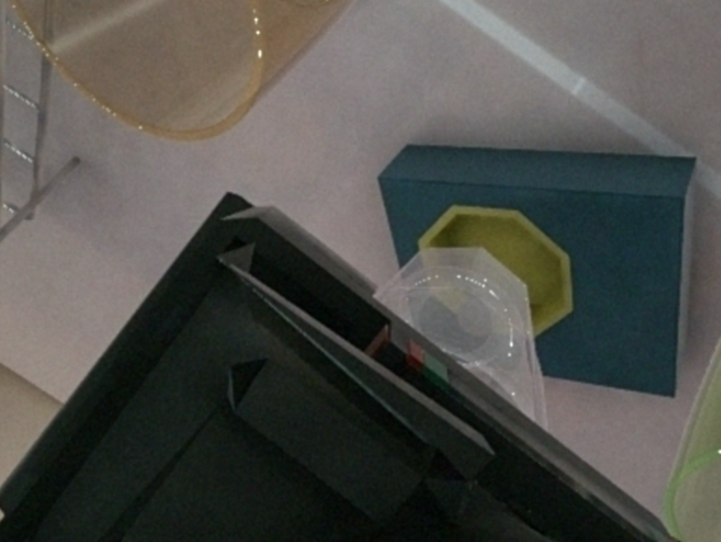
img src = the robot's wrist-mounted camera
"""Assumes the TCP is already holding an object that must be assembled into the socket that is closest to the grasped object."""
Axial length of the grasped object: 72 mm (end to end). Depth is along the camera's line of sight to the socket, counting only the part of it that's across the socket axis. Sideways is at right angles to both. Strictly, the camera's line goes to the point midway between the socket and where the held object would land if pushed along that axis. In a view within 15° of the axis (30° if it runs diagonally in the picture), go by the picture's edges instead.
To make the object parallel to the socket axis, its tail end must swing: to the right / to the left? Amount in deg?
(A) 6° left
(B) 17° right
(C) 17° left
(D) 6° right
A
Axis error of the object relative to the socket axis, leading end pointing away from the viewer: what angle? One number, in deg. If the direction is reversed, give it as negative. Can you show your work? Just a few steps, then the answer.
If it were straight, the object would be seen about 47° from end-on
It's seen about 29° from end-on
Its tail end leans 47 - 29 = 18° toward the viewer, so its leading end points away from the viewer
So: 18
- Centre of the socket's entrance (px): (494, 275)
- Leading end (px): (458, 311)
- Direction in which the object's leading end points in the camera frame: [0.15, -0.43, 0.89]
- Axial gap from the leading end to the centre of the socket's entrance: 26.1 mm
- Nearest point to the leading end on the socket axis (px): (467, 323)
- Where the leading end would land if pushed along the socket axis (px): (486, 264)
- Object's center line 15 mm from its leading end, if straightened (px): (440, 342)
